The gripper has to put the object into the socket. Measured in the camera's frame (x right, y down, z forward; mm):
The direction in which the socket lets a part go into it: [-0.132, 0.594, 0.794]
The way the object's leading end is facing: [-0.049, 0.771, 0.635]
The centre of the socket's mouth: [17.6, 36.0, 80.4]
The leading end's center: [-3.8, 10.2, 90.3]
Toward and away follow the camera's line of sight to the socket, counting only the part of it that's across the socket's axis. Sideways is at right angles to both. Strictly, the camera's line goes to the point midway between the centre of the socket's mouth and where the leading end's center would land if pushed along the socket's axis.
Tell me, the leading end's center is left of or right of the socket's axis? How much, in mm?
Left, 32 mm
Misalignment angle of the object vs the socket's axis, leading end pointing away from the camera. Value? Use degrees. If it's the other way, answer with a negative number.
-10
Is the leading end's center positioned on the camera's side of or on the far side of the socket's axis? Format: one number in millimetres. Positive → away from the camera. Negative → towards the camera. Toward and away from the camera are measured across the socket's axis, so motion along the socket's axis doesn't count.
13
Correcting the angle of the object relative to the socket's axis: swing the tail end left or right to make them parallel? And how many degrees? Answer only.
Right, 11°
